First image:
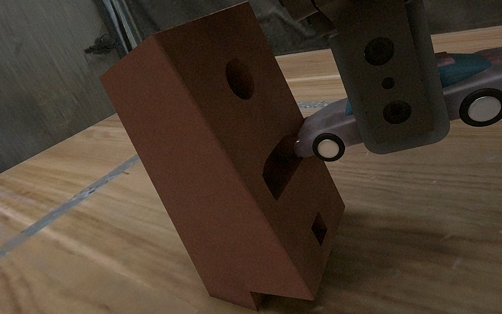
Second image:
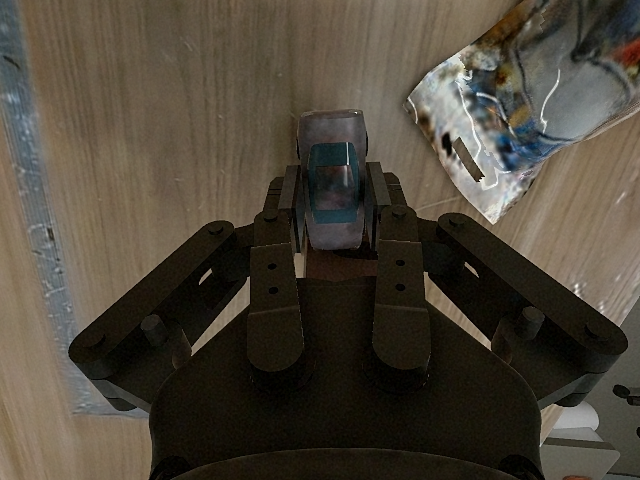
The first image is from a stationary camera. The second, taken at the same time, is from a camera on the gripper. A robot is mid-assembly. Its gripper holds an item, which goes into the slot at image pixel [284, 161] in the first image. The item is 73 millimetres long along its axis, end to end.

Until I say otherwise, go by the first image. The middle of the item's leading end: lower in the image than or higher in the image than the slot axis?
higher

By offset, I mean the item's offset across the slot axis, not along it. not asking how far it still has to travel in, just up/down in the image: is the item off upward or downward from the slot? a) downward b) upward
b
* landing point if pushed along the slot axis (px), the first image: (294, 139)
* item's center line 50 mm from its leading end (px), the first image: (441, 95)
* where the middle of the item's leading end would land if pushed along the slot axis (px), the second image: (335, 250)
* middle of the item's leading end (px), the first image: (297, 138)
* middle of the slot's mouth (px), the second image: (360, 249)
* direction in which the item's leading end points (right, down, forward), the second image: [0.06, 0.76, 0.64]
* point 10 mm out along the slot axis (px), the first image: (307, 156)

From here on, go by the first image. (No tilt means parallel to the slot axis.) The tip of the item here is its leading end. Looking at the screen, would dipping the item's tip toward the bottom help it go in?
No

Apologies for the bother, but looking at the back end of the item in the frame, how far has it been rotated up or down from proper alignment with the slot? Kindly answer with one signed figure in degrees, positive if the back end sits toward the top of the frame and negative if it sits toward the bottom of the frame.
+2.3°

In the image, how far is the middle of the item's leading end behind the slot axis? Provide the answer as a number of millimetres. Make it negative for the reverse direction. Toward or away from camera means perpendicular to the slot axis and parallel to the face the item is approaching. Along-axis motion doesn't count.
11.2
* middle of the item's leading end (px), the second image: (336, 248)
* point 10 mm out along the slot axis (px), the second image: (363, 235)
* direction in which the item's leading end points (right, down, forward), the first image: [-0.83, 0.24, 0.50]

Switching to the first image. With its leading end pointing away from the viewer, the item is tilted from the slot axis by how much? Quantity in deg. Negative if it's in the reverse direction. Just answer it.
-8.9

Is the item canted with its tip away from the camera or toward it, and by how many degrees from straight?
Tip toward the camera, 8.9°
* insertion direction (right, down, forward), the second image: [-0.10, 0.74, 0.66]
